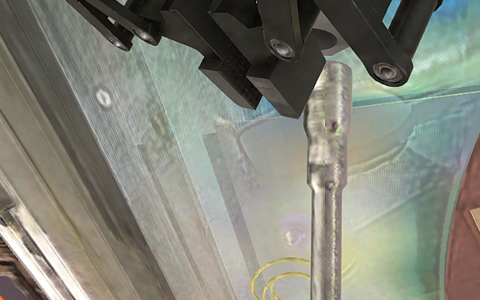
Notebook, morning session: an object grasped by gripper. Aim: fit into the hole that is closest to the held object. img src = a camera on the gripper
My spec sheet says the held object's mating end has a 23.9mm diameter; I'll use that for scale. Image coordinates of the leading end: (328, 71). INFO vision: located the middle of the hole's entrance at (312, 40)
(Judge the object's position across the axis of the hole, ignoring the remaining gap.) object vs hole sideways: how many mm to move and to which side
8.9 mm, left
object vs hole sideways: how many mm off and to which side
8.9 mm, right
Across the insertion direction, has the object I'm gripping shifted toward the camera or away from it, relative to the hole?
It has shifted toward the camera.
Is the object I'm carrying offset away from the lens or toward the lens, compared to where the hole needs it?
It's offset toward the lens.
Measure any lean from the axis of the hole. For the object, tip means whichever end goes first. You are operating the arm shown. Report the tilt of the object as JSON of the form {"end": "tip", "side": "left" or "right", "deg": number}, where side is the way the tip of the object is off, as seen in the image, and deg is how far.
{"end": "tip", "side": "left", "deg": 3}
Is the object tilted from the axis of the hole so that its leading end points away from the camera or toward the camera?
away
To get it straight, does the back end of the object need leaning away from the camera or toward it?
Away from the camera
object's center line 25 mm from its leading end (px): (327, 121)
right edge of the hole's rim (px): (337, 41)
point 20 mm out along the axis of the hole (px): (309, 80)
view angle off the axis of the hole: 67°
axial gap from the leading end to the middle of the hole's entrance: 15.6 mm
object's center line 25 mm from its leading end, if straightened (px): (324, 122)
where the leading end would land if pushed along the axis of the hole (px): (330, 39)
